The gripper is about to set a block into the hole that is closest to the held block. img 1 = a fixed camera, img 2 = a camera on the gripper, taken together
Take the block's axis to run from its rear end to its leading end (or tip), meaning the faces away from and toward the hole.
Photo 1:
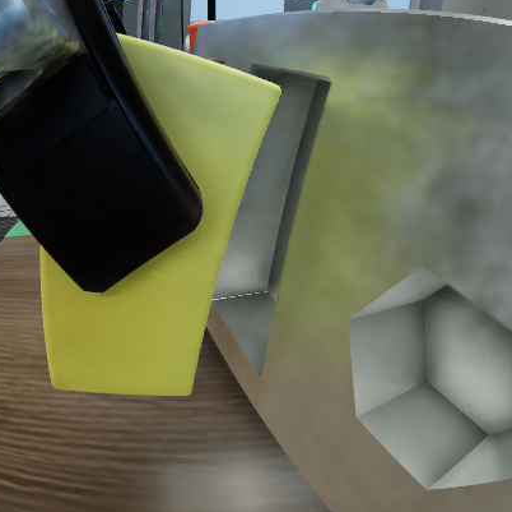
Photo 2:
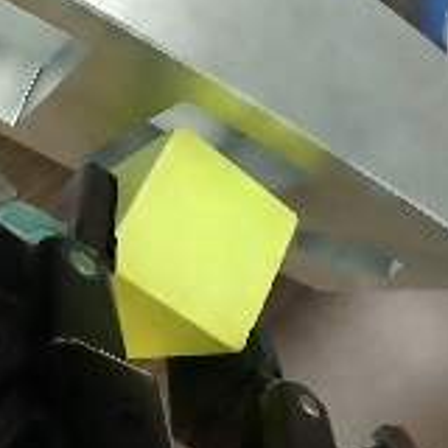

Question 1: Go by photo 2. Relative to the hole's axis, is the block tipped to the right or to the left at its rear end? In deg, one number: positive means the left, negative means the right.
6.2

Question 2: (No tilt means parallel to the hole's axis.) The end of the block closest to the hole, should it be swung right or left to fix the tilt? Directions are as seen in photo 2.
It should be swung left.

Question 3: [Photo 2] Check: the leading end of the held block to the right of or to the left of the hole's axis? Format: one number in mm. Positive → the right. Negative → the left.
-0.5

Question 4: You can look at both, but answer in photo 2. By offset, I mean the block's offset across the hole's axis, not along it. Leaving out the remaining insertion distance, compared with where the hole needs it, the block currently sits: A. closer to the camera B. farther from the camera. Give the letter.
B

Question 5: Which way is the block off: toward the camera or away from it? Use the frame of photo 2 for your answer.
Away from the camera, 2.3 mm.

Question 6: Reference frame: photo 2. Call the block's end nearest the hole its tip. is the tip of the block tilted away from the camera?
yes

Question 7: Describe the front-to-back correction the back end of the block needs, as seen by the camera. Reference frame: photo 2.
Leaning away from the camera
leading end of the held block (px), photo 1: (207, 233)
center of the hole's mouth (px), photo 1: (249, 219)
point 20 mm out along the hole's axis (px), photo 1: (152, 223)
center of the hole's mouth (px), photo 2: (182, 167)
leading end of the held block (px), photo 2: (165, 206)
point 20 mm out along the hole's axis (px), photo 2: (149, 252)
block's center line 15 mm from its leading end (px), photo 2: (134, 263)
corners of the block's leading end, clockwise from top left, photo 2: (62, 198), (181, 119), (302, 216), (155, 263)
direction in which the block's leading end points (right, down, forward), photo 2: [0.40, -0.79, 0.47]
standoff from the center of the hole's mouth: 8.8 mm
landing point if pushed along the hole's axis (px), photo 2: (179, 170)
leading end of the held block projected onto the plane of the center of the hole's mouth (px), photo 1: (248, 230)

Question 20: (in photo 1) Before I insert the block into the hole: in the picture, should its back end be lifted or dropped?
Dropped
